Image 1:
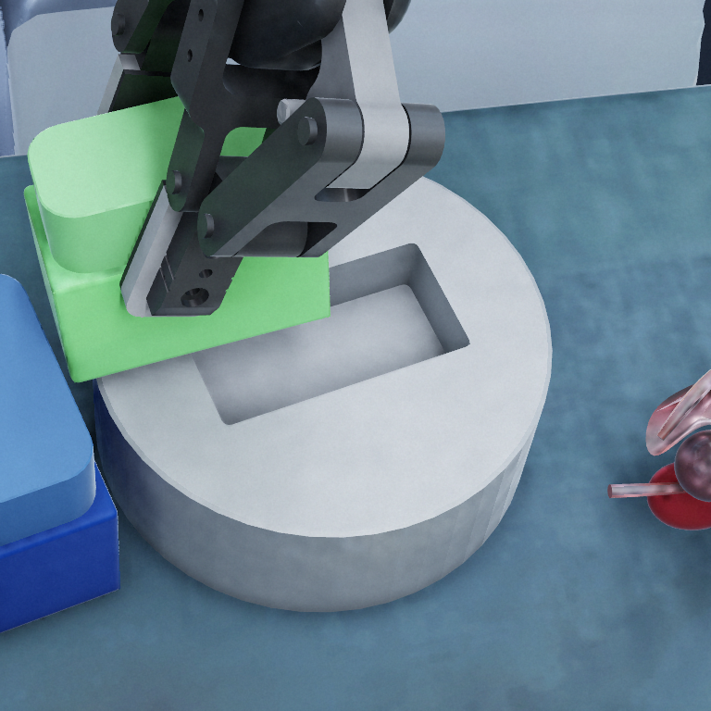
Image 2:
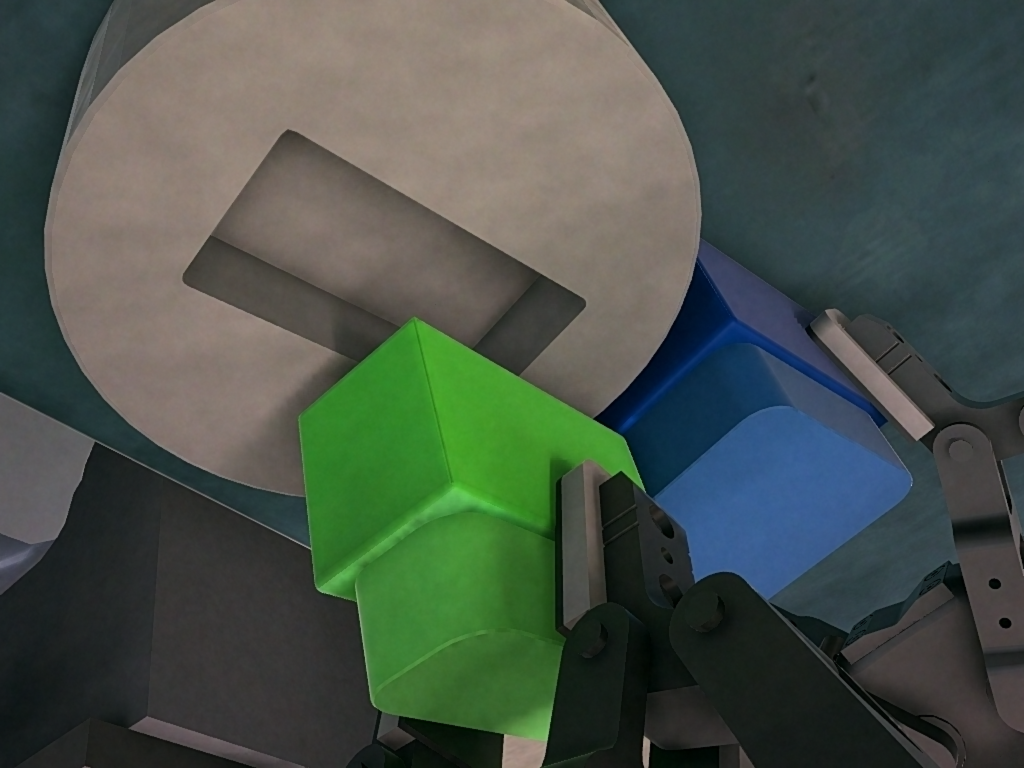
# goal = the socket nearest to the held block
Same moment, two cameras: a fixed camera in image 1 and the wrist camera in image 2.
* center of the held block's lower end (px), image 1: (187, 300)
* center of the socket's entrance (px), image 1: (323, 330)
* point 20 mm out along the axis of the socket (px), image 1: (329, 283)
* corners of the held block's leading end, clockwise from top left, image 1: (43, 282), (294, 219), (332, 318), (72, 386)
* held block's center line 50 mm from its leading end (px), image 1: (168, 166)
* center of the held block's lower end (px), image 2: (473, 427)
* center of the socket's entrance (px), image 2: (398, 293)
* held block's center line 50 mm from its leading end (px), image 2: (534, 657)
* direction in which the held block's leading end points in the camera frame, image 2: [-0.23, -0.74, 0.63]
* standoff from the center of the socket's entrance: 5.5 mm
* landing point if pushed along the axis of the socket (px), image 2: (468, 408)
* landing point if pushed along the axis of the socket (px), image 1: (186, 313)
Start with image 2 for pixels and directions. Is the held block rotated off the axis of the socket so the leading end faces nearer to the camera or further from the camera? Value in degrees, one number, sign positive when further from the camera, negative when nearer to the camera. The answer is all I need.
-6
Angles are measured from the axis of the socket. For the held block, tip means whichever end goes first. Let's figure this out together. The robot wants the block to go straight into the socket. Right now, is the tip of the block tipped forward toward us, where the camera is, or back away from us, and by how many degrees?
Forward toward us, 6 degrees.
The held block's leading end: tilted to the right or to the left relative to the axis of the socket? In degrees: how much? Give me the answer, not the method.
0 deg
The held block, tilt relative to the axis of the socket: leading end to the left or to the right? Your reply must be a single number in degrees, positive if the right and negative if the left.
0
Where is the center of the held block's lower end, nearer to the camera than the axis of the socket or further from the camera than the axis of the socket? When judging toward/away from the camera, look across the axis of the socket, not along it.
further
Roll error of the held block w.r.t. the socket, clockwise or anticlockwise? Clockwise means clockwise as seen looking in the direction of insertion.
clockwise
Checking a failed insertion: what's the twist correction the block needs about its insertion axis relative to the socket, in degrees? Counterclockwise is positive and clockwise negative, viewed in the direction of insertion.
6°
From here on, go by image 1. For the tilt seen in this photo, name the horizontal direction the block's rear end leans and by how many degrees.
Left, 5°
